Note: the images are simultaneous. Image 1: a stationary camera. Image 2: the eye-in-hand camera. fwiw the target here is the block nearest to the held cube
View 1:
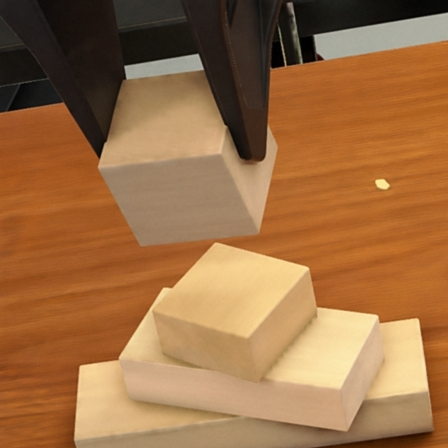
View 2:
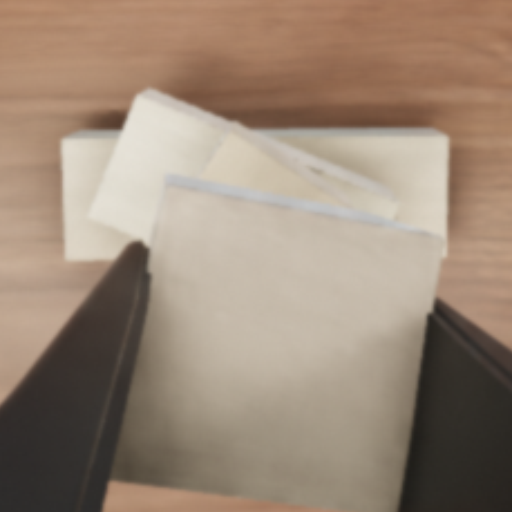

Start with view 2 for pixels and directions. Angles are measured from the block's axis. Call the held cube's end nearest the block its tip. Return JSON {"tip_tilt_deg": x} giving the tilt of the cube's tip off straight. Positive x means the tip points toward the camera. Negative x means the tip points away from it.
{"tip_tilt_deg": -9}

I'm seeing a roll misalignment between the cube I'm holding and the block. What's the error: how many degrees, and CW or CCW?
21° CCW

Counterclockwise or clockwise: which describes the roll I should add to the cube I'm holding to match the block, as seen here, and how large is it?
Clockwise, 21°.

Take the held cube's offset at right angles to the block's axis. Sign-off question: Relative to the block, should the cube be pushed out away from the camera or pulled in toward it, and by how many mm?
Out away from the camera, 0.6 mm

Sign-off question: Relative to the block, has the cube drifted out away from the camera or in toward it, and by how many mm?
In toward the camera, 0.6 mm

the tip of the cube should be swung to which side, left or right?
right

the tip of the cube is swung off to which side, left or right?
left

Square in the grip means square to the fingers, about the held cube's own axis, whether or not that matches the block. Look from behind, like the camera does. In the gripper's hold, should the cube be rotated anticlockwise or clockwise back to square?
It should be rotated anticlockwise by 2 degrees.
